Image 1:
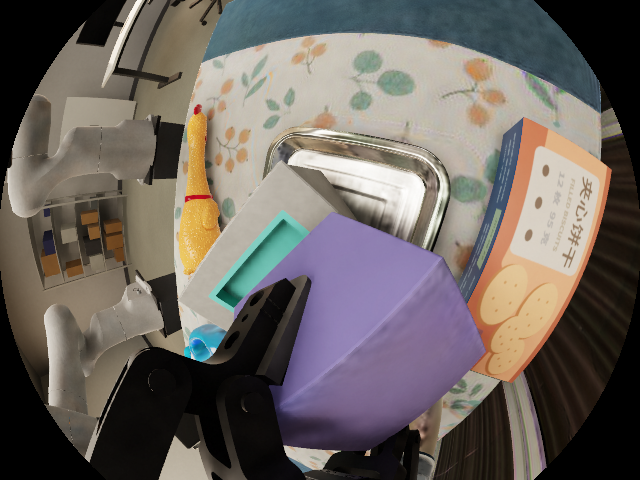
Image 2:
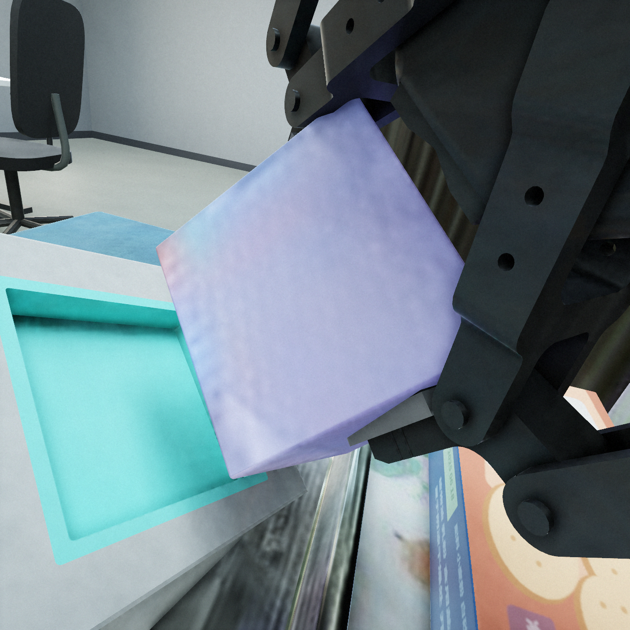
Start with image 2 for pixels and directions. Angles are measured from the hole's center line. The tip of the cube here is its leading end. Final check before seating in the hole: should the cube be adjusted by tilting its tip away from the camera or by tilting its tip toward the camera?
It should be adjusted by tilting its tip 3.7° away from the camera.
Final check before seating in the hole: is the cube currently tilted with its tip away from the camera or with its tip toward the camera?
It is tilted with its tip 3.7° toward the camera.
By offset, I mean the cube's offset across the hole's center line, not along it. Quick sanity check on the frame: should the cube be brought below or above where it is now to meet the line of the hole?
Above
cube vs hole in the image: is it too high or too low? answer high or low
low
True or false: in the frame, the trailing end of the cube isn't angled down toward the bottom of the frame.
False
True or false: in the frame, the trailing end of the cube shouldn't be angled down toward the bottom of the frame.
True
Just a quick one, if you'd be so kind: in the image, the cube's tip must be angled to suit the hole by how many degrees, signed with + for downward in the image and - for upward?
+2.3°
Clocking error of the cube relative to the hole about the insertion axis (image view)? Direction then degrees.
CW 4.1 deg
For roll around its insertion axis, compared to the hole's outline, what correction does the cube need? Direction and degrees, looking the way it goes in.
Counterclockwise 4.1°
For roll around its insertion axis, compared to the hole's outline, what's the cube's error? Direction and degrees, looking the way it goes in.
Clockwise 4.1°
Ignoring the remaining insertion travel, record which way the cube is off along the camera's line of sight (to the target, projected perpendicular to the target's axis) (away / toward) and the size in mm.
Away, 16 mm
